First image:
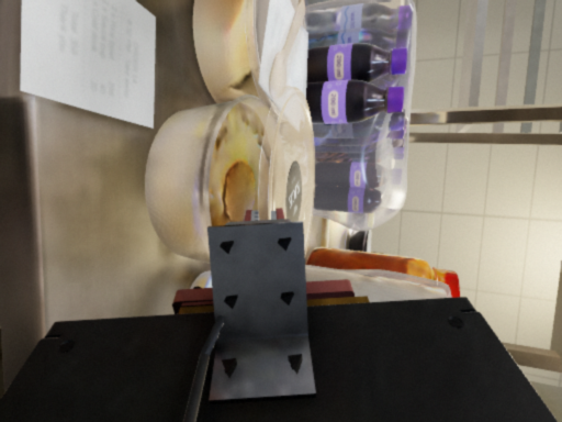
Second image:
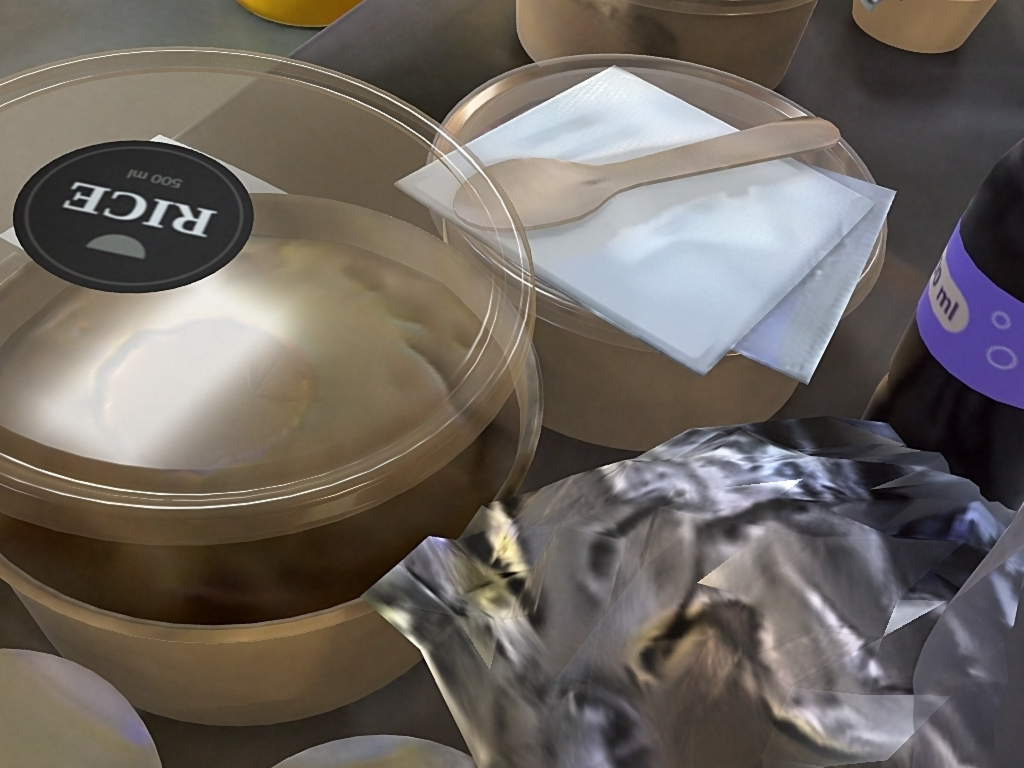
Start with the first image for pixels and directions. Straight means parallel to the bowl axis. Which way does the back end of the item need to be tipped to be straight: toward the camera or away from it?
The back end needs to be tipped toward the camera.
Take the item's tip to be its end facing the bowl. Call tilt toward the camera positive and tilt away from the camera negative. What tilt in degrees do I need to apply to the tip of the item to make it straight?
-5.2°
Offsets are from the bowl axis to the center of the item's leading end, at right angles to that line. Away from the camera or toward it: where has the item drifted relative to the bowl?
Toward it
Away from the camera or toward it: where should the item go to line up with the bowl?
Away from it
